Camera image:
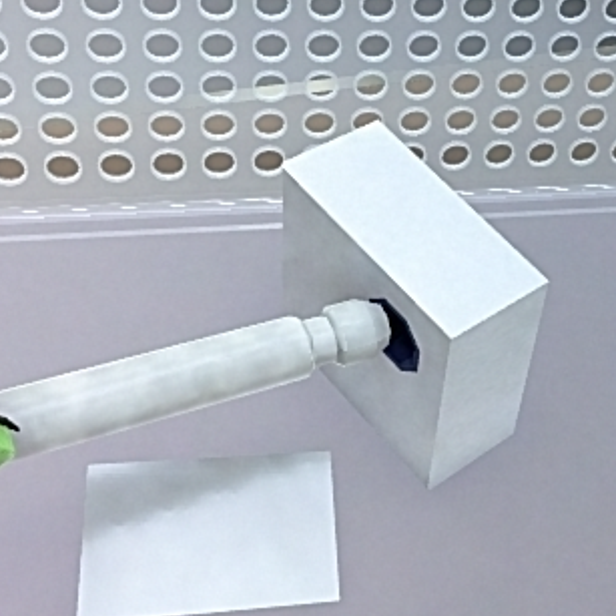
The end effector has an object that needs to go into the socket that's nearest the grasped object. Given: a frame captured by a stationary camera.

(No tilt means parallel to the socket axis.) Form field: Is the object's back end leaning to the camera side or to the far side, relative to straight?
The back end leans 3.7° to the far side.

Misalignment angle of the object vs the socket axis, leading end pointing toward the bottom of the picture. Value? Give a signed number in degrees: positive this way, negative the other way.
+13.5

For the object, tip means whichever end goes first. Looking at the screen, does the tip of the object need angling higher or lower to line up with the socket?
Higher

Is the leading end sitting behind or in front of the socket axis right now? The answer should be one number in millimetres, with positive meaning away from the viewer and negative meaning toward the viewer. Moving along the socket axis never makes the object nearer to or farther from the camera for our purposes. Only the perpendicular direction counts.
-2

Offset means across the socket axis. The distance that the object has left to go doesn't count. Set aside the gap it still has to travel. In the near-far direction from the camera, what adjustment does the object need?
Move it farther from the camera.

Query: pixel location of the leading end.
[382, 323]

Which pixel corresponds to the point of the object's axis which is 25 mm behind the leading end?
[262, 356]

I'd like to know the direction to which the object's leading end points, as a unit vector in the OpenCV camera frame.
[0.83, -0.21, 0.52]

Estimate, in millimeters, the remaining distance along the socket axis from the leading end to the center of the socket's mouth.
2 mm

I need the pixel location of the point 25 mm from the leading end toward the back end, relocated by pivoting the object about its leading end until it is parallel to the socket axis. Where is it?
[277, 382]

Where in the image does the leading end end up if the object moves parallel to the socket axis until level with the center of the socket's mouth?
[389, 319]
